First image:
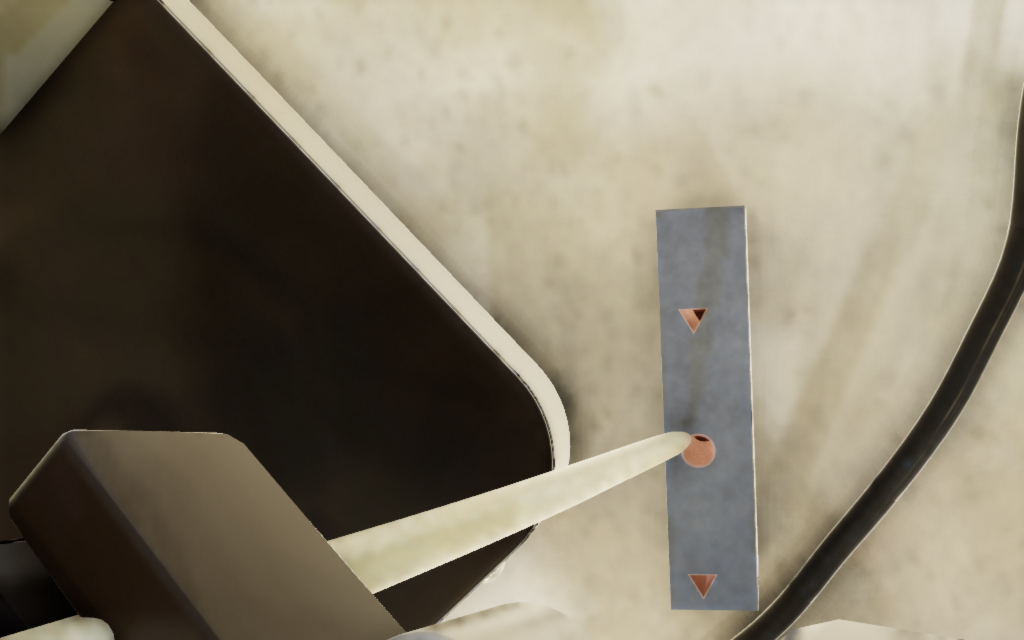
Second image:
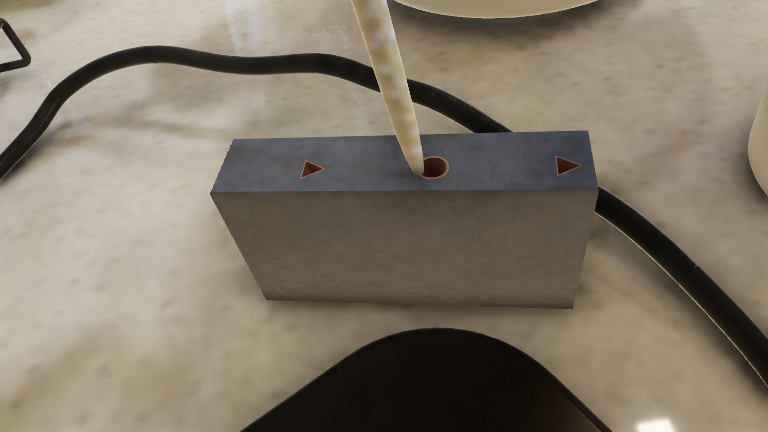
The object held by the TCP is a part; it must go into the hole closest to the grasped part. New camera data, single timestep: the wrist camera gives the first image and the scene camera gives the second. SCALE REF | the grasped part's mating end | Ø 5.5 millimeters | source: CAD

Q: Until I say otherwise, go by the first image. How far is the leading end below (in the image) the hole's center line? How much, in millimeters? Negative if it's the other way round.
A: -3
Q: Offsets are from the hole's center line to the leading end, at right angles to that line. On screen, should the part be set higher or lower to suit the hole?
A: lower
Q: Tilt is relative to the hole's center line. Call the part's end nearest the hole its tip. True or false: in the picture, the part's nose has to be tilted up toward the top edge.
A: True
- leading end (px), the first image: (686, 438)
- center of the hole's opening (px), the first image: (698, 450)
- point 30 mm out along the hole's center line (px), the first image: (691, 475)
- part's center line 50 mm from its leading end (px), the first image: (634, 457)
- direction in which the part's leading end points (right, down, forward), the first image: [0.33, 0.02, 0.94]
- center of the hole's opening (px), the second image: (432, 167)
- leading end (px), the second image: (419, 172)
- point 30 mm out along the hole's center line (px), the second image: (422, 59)
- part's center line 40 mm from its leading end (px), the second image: (378, 36)
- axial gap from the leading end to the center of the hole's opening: 1 mm
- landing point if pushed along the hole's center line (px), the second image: (419, 175)
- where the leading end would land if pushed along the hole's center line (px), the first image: (686, 437)
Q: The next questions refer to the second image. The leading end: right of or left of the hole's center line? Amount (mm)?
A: left, 3 mm
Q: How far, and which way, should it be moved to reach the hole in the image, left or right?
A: 3 mm right
